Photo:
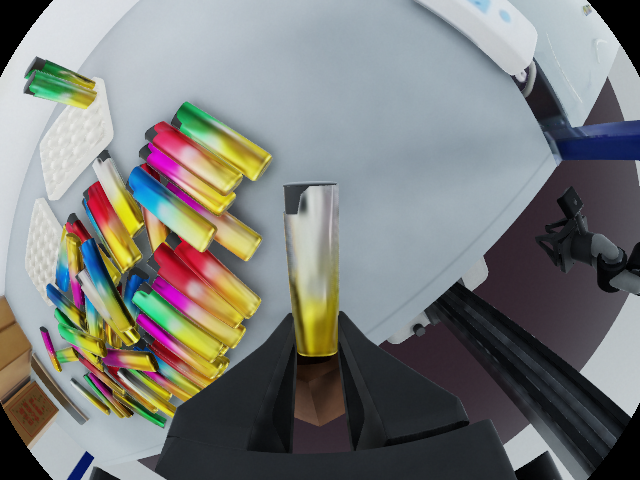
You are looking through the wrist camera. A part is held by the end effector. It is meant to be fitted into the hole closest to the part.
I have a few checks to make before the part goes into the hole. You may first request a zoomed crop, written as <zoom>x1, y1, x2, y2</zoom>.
<zoom>230, 200, 440, 410</zoom>
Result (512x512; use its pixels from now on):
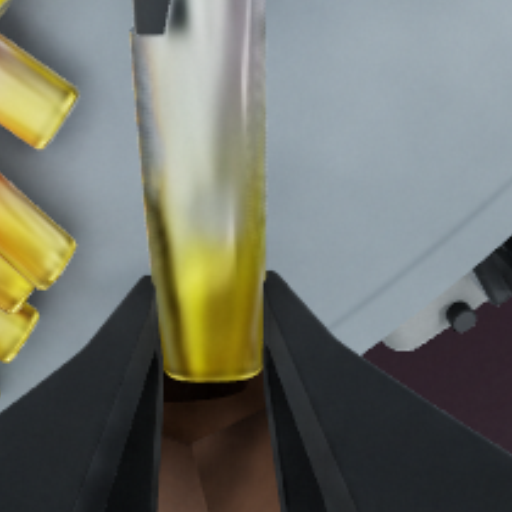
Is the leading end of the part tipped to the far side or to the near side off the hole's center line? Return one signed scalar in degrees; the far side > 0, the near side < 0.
8
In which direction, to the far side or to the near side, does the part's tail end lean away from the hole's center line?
near side
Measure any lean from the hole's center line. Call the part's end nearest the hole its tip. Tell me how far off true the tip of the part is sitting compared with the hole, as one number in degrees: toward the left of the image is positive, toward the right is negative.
5°
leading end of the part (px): (213, 367)
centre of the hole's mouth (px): (194, 382)
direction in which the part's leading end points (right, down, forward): [0.03, 0.95, 0.32]
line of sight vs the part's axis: 46°
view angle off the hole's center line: 52°
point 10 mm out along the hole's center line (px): (186, 345)
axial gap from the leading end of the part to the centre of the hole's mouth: 3 mm
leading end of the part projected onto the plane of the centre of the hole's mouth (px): (215, 379)
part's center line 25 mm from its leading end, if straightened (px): (194, 263)
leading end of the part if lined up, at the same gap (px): (191, 370)
